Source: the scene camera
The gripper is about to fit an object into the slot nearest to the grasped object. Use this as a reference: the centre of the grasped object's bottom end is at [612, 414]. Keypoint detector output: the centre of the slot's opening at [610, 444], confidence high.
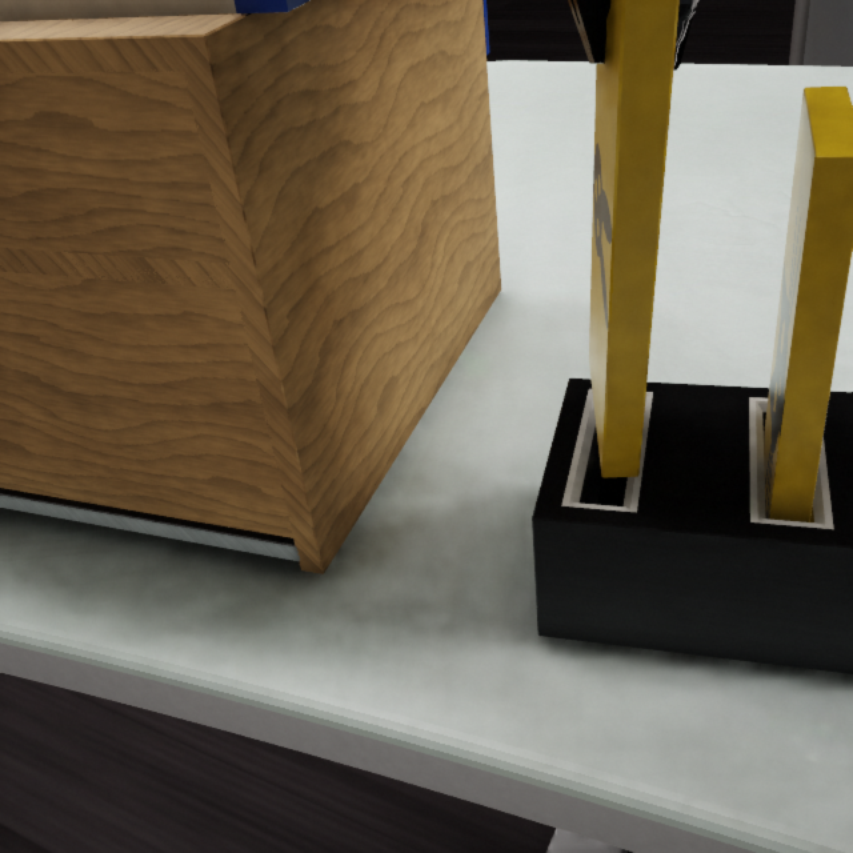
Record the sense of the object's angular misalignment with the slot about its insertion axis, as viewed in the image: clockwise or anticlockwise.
anticlockwise
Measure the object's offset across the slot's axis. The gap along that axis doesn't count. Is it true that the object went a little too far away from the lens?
Yes
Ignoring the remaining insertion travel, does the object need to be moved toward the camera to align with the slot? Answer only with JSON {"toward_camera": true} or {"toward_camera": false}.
{"toward_camera": true}
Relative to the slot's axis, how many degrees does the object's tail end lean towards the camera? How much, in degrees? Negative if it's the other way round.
+11
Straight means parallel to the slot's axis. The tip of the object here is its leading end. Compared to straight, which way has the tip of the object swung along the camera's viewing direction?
Away from the camera
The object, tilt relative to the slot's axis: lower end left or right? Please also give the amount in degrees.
left, 2 degrees
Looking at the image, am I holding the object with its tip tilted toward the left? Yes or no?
Yes
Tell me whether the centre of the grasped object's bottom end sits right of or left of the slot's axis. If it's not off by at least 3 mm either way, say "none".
none
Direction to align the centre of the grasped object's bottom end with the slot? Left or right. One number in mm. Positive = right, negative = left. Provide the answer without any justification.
0
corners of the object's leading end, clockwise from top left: [588, 358], [621, 357], [639, 477], [601, 479]
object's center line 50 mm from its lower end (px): [623, 202]
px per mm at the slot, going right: 5.0
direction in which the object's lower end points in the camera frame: [0.10, 0.69, 0.72]
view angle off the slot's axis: 54 degrees
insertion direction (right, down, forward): [0.10, 0.82, 0.56]
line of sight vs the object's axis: 44 degrees
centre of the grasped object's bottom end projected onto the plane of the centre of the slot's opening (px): [612, 439]
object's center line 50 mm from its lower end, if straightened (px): [613, 175]
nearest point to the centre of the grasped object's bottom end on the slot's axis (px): [610, 420]
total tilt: 12 degrees
